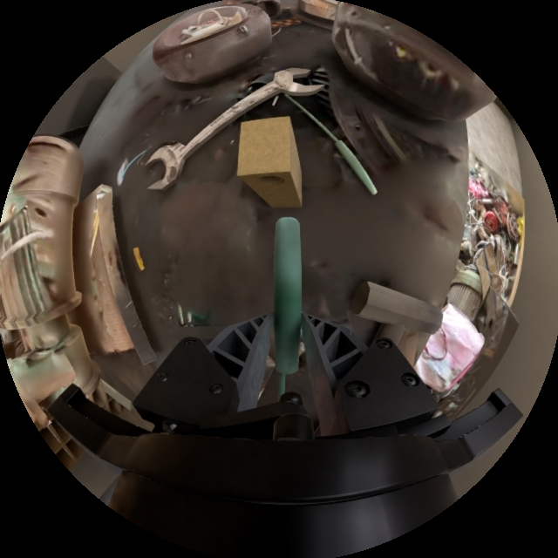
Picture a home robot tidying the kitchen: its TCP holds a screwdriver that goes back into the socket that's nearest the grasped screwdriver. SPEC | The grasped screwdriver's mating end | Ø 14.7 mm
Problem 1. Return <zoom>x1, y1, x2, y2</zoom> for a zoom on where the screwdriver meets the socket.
<zoom>210, 140, 390, 320</zoom>
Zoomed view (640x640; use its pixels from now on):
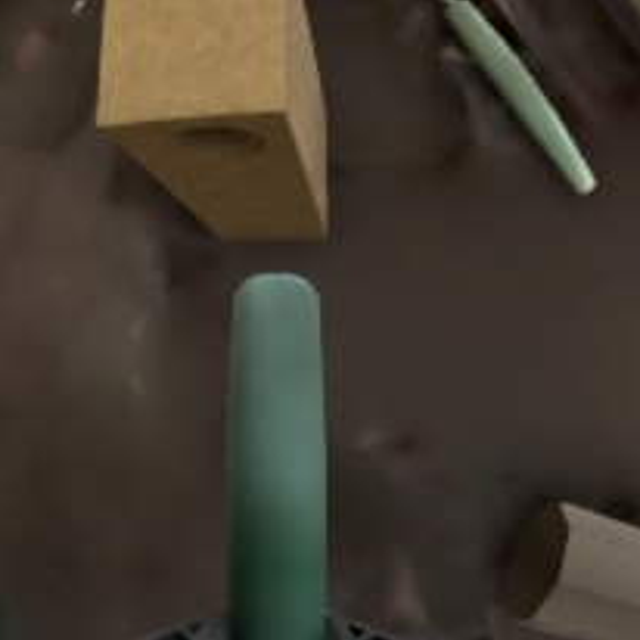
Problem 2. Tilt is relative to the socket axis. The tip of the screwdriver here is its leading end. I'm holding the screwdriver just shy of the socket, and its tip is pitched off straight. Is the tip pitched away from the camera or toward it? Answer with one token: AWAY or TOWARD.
AWAY
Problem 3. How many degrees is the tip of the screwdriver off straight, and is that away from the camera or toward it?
8°, away from the camera
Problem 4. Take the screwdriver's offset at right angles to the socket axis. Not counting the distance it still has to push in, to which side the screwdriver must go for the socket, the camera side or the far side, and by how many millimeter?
To the camera side, 4.3 mm.
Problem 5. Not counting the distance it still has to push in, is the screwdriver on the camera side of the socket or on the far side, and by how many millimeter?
On the far side, 4.3 mm.
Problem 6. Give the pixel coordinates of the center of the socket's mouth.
(215, 144)
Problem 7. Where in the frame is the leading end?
(275, 277)
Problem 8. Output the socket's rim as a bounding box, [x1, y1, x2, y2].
[163, 126, 267, 160]
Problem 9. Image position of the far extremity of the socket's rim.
(217, 160)
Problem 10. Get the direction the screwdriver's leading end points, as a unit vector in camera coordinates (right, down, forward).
[0.01, -1.00, -0.02]
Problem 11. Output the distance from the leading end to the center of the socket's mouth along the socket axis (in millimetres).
22.0 mm
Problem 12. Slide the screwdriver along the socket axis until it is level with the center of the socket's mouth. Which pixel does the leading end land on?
(276, 153)
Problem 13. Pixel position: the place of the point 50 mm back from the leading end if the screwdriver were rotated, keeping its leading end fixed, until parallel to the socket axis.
(272, 572)
